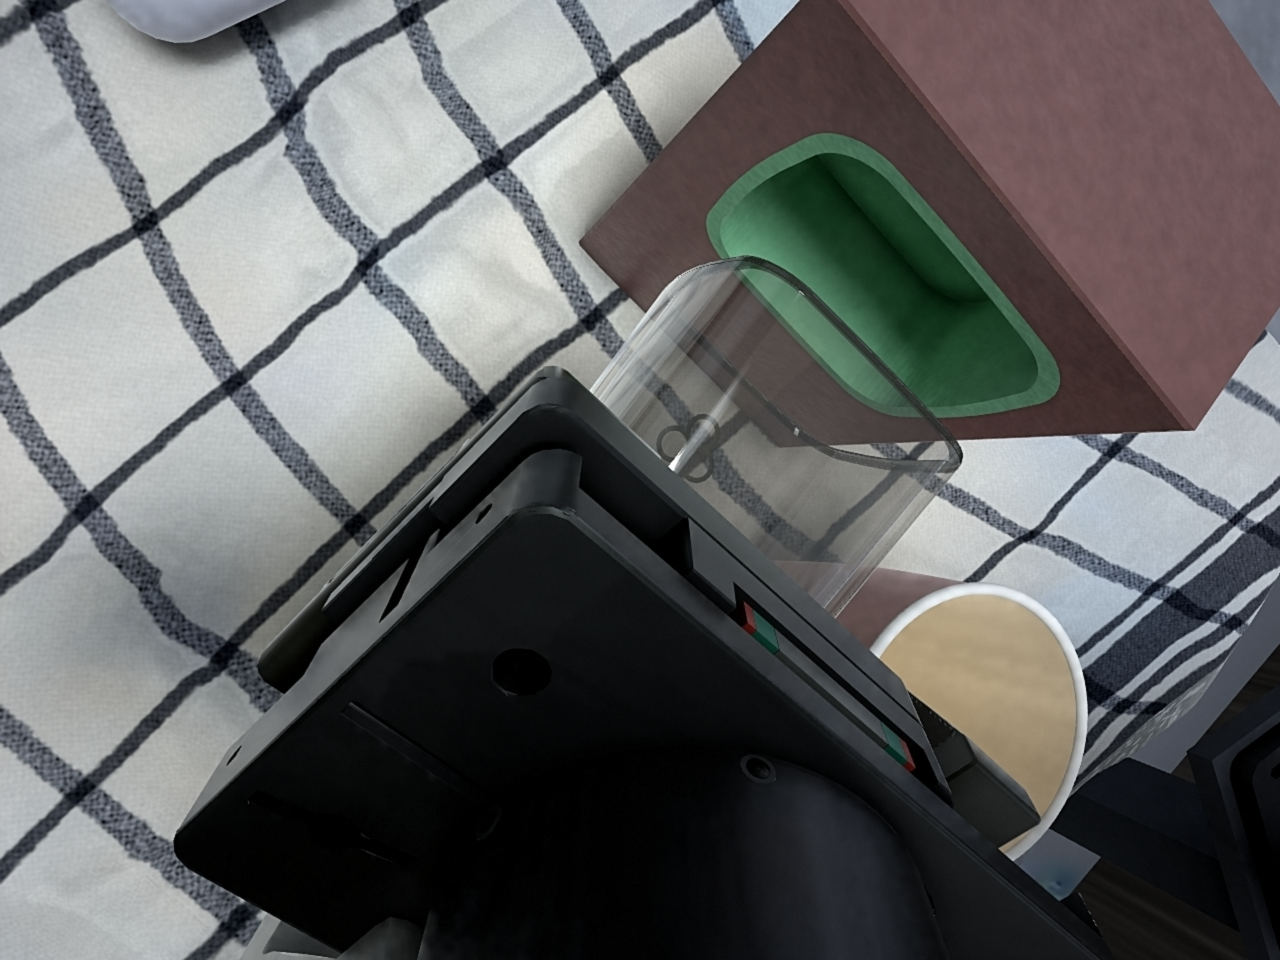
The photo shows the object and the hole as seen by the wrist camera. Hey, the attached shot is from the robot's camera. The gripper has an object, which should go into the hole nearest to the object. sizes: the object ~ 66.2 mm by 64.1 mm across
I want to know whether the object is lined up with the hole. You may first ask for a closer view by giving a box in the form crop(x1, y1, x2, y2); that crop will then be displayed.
crop(620, 0, 1160, 540)
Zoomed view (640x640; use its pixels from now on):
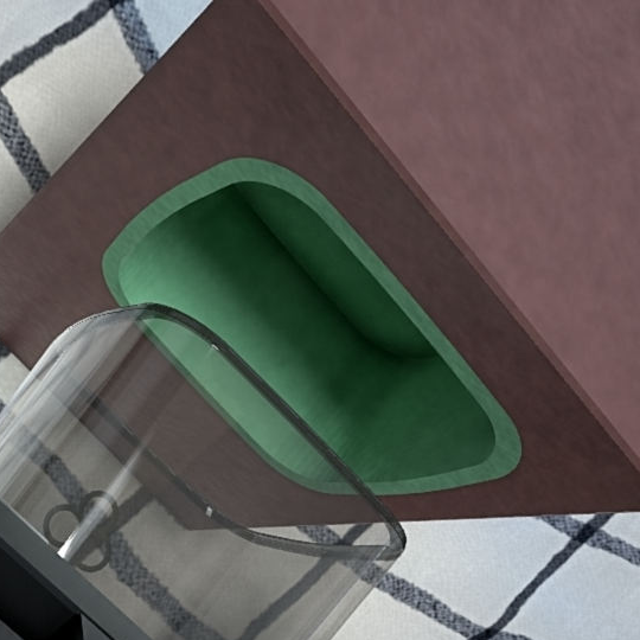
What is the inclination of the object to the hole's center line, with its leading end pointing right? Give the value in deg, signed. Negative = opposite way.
-2
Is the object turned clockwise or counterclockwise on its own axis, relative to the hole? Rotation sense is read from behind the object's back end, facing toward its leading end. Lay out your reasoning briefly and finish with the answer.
Across its leading end, its midline runs from [88, 315] to [328, 550]
Matched to the hole, that would run from [85, 316] to [332, 551]
So it's rolled about 2° clockwise
So: clockwise
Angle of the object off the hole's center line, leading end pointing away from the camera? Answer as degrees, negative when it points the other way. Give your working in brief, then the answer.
If it were straight, the object would be seen about 66° from end-on
It's seen about 70° from end-on
Its back end leans 70 - 66 = 4° farther from the camera, so its leading end points closer to the camera
So: -4
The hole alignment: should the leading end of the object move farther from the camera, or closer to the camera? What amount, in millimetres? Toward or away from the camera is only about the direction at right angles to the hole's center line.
farther, 0.5 mm
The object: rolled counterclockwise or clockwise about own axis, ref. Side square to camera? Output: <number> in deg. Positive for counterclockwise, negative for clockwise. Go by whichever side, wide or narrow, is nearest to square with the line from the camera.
-21
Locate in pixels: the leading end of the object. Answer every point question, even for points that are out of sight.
[214, 439]
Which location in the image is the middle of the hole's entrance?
[286, 356]
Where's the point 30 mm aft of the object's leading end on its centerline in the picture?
[117, 565]
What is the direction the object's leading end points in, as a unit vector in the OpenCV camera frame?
[0.61, -0.78, 0.12]
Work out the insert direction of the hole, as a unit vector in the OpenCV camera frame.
[0.63, -0.75, 0.19]
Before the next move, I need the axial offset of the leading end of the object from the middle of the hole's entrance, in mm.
22.5 mm
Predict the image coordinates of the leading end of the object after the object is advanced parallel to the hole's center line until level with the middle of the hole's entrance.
[285, 353]
